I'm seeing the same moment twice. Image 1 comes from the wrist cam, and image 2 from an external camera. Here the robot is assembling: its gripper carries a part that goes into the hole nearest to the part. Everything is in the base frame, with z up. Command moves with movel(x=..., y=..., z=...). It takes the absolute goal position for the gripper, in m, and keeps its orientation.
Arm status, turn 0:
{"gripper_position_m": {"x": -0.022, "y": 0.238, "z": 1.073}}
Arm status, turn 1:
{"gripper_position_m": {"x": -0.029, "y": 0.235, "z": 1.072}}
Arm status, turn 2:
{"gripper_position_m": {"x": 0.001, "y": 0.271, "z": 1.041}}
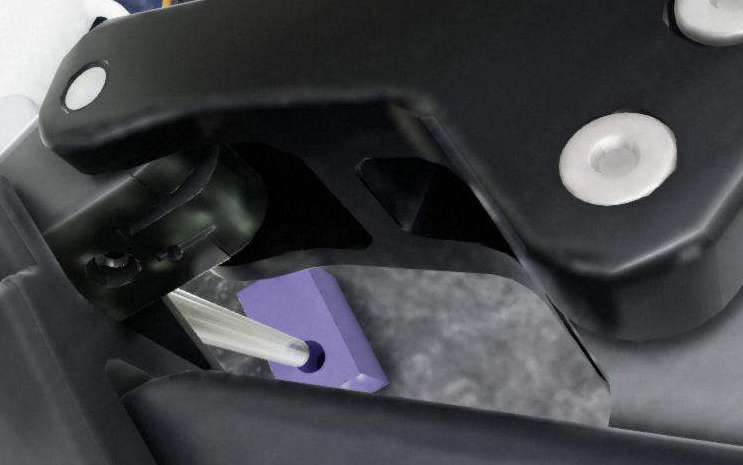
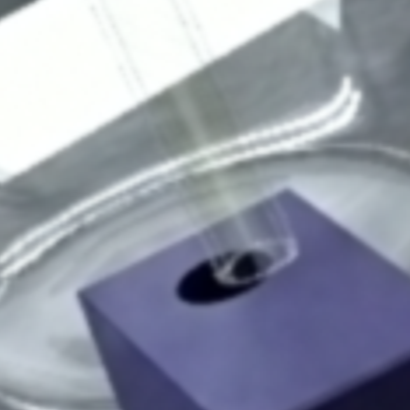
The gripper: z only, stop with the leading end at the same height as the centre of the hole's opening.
movel(x=0.001, y=0.271, z=1.040)
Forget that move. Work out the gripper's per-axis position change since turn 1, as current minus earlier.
{"x": 0.030, "y": 0.036, "z": -0.031}
